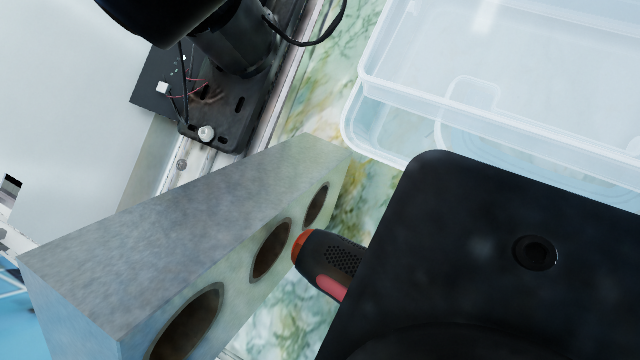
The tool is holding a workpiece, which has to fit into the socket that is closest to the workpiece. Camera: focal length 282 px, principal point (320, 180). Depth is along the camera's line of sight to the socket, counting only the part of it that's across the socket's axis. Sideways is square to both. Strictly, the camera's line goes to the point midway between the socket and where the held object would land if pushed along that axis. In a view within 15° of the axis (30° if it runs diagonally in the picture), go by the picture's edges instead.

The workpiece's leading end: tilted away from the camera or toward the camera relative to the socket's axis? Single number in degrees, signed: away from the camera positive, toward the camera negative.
+1
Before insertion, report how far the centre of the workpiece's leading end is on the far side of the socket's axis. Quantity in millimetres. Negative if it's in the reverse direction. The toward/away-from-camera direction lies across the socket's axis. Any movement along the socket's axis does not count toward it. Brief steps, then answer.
Leading end at (296, 242), socket at (271, 249)
Gap along the axis ≈ 5.4 mm
Pushed straight in, it lands at (287, 237)
Its miss has a component of 7.8 px away from the camera
Scale that way ≈ 0.57 px/mm
Offset = 7.8 / 0.57 = 13.7 mm
Final answer: +13.7
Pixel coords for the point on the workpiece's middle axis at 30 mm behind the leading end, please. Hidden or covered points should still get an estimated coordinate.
(346, 271)
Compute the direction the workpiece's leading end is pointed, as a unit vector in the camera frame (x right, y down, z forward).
[-0.86, -0.42, 0.28]
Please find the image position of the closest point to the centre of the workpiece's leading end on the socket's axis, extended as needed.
(281, 254)
